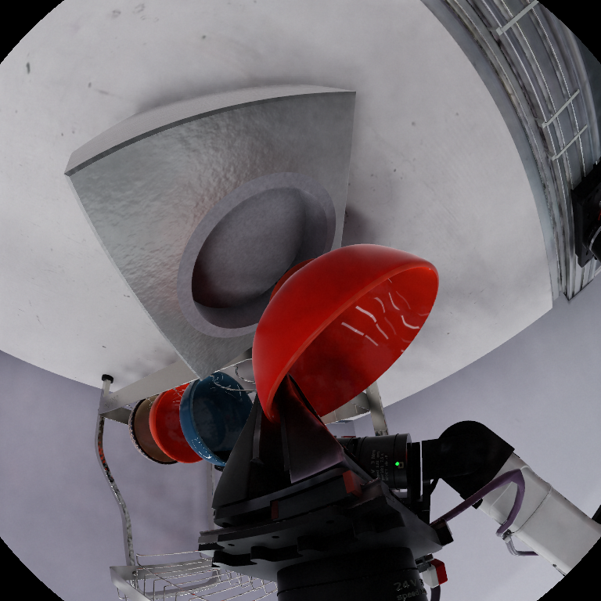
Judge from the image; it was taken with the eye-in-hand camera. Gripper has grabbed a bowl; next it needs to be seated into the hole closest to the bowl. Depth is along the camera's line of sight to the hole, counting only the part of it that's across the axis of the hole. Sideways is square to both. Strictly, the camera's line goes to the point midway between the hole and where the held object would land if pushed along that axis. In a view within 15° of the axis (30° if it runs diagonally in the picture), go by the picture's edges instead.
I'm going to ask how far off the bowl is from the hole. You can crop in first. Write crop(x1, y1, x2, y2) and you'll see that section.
crop(160, 150, 490, 480)
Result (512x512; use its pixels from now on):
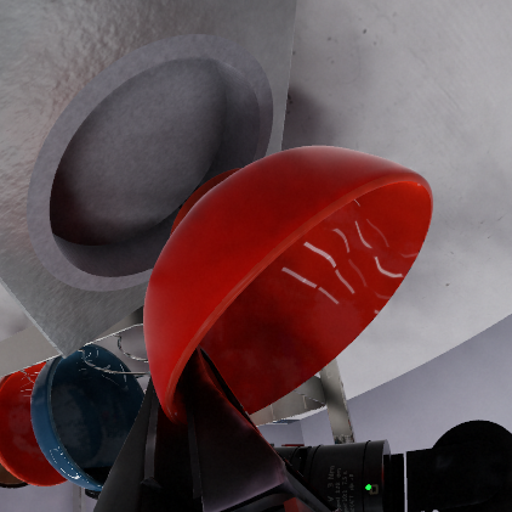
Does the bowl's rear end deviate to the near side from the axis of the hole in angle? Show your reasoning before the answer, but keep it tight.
Leading end at [223, 220]
50 mm back along its center line: [305, 307]
If it were straight, that would be at [316, 303]
The difference has a component of 4.2 px to the near side
At about 0.6 px/mm, that's 4.2 / 0.6 = 7.0 mm
Its rear end leans asin(7.0 / 50) = 8° that way, so its leading end points to the far side
So: yes
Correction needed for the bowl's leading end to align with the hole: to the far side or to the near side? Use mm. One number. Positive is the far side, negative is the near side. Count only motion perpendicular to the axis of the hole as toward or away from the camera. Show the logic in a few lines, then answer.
Leading end at [223, 220], hole at [168, 179]
Gap along the axis ≈ 7.7 mm
Pushed straight in, it lands at [211, 209]
Its miss has a component of 51.4 px to the far side
Scale that way ≈ 1.53 px/mm
Offset = 51.4 / 1.53 = 33.6 mm
So: -33.6
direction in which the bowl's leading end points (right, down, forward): [-0.54, -0.60, 0.59]
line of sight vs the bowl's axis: 53 degrees
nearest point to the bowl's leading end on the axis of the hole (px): [182, 191]
